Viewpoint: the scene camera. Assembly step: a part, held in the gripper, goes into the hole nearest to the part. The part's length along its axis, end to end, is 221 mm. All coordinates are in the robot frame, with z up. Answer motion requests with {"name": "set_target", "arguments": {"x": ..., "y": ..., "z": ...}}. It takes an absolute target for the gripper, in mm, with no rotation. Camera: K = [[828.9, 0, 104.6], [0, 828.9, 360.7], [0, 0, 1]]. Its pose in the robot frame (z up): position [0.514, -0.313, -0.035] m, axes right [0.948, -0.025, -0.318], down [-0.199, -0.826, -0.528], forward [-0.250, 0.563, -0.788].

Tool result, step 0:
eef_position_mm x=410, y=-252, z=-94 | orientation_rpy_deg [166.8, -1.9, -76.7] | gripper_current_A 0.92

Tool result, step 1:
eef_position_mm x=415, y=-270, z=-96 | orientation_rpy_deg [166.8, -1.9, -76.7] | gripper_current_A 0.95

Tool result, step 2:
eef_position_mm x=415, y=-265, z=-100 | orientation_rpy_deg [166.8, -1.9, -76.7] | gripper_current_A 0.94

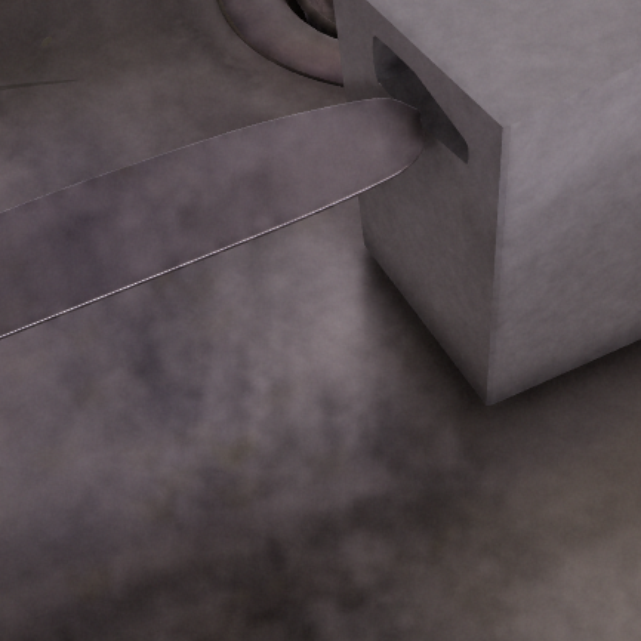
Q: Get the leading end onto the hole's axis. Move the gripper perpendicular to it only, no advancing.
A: {"name": "set_target", "arguments": {"x": 415, "y": -263, "z": -99}}

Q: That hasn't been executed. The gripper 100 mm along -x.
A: {"name": "set_target", "arguments": {"x": 315, "y": -265, "z": -100}}
